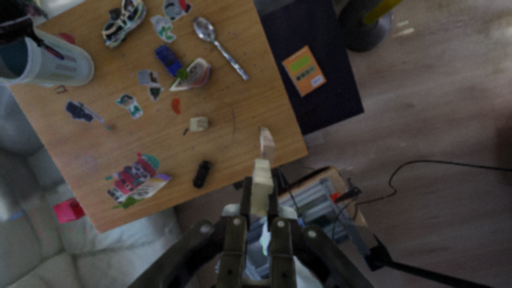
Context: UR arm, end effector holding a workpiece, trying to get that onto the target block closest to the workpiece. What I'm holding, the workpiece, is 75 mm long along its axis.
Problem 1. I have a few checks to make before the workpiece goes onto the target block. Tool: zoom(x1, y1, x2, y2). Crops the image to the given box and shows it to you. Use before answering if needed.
zoom(210, 120, 310, 220)
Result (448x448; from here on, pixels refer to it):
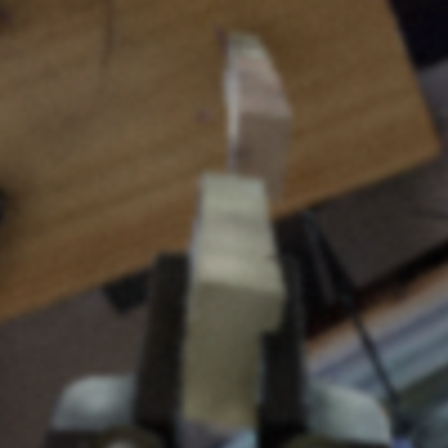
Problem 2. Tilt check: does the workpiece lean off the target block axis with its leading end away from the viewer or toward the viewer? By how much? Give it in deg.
away, 0.9 degrees
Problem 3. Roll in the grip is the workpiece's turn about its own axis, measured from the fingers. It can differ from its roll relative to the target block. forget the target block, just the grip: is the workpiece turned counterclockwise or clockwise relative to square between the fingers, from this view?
clockwise
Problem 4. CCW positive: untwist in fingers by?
+6.9°
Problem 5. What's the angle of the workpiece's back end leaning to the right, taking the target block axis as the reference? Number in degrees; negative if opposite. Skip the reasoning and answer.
0.5
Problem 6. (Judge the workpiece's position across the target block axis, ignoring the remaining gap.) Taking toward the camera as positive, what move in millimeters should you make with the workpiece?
10 mm
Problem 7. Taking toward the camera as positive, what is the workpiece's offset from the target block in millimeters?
-10 mm
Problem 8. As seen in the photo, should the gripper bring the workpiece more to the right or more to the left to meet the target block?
It should bring it more to the right.
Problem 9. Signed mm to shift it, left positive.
-10 mm
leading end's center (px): (224, 222)
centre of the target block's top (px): (260, 158)
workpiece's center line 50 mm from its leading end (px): (225, 300)
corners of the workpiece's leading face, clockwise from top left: (202, 170), (262, 179), (245, 273), (187, 264)
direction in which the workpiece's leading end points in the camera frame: [0.02, -0.17, 0.99]
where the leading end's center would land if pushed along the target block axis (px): (224, 194)
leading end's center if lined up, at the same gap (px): (264, 182)
